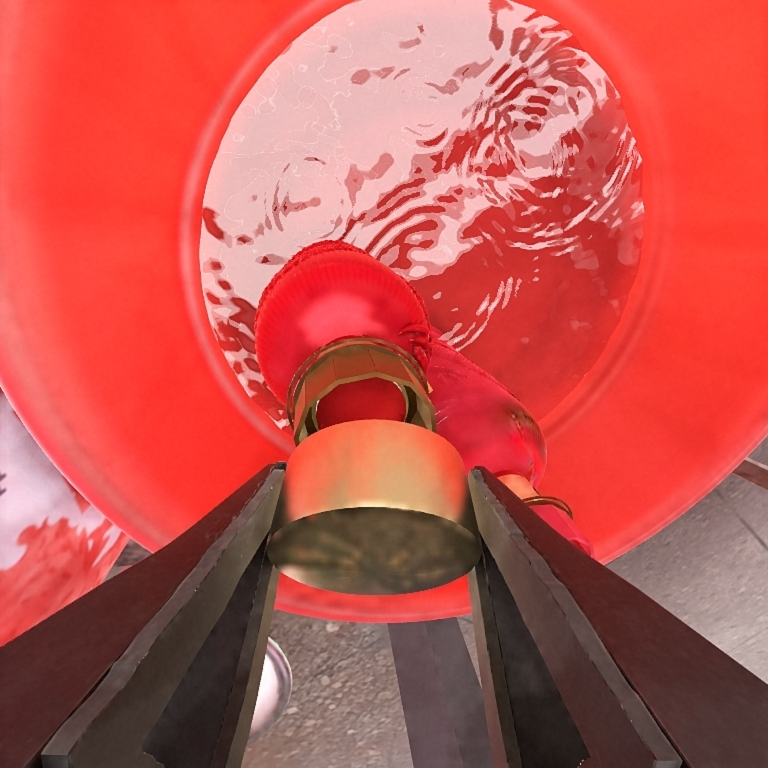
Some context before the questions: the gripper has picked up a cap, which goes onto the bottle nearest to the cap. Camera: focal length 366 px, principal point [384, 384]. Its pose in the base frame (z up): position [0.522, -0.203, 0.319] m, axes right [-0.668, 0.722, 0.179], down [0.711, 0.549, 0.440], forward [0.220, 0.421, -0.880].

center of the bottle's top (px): [368, 438]
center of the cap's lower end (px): [376, 476]
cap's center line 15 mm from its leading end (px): [375, 530]
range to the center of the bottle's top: 10.7 cm
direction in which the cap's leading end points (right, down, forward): [0.00, -0.68, 0.73]
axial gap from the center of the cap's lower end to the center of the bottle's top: 10.3 mm
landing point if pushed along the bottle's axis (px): [370, 453]
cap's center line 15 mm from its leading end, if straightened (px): [386, 518]

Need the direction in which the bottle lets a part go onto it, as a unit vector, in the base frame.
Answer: [0.00, 0.00, -1.00]

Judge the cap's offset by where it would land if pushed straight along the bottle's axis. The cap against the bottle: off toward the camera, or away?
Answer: away

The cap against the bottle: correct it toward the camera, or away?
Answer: toward the camera

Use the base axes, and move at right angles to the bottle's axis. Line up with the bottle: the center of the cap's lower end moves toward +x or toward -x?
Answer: -x

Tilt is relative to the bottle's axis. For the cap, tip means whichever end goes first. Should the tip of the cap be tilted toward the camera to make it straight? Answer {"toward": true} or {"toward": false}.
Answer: {"toward": false}

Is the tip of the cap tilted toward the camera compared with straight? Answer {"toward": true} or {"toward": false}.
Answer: {"toward": true}

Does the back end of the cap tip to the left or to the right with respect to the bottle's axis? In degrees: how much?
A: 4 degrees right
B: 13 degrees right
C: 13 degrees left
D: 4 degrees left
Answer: C

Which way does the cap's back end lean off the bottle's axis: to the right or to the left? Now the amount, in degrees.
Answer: 13 degrees left

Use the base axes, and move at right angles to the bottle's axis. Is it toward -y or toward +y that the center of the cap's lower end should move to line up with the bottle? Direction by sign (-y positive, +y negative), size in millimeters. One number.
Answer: 4.0

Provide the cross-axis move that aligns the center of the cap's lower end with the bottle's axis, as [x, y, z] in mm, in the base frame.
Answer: [-3.6, -4.0, 0.0]
